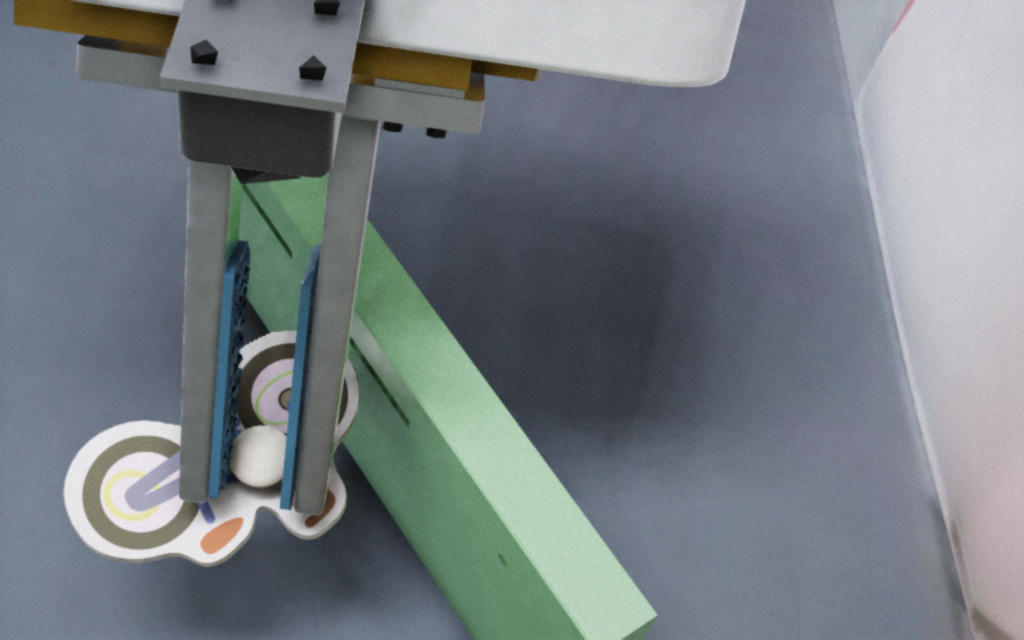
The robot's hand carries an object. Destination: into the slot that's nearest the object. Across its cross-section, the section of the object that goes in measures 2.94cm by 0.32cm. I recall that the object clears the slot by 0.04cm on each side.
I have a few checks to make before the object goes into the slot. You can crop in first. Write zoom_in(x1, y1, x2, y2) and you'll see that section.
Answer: zoom_in(0, 0, 620, 620)
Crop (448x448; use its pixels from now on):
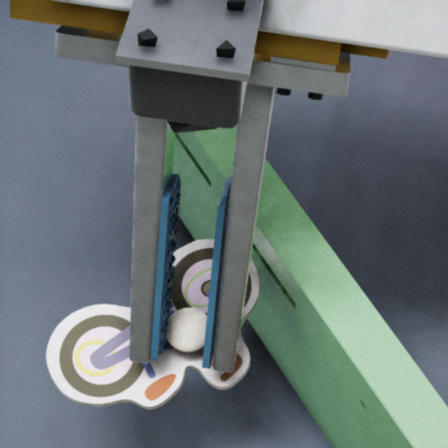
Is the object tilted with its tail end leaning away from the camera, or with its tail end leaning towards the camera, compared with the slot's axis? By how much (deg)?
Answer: 3° away
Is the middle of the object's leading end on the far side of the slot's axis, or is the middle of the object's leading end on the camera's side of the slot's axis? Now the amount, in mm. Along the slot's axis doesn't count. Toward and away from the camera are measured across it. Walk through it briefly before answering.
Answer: Leading end at [252, 261], slot at [270, 270]
Gap along the axis ≈ 2.5 mm
Pushed straight in, it lands at [259, 257]
Its miss has a component of 3.7 px away from the camera
Scale that way ≈ 0.79 px/mm
Offset = 3.7 / 0.79 = 4.7 mm
So: 4.7 mm to the far side
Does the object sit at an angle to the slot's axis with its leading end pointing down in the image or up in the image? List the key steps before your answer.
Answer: Leading end at [252, 261]
50 mm back along its center line: [111, 339]
If it were straight, that would be at [110, 335]
The difference has a component of 4.8 px down in the image
At about 3.28 px/mm, that's 4.8 / 3.28 = 1.5 mm
Its tail end leans asin(1.5 / 50) = 2° that way, so its leading end points up in the image
So: up
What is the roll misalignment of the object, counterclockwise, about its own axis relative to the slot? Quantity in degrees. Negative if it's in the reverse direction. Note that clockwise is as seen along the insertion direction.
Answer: -8
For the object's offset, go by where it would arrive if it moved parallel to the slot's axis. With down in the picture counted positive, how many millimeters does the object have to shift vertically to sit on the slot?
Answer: 5.4 mm
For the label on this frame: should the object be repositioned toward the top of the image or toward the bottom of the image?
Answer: Bottom
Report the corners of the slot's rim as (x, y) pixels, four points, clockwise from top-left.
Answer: [246, 232], [295, 304], [295, 309], [246, 238]
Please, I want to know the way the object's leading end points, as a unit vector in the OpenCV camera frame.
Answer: [0.82, -0.47, 0.31]
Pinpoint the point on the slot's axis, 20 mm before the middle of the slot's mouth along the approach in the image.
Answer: [215, 300]
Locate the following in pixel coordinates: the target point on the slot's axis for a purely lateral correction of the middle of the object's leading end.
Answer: [263, 274]
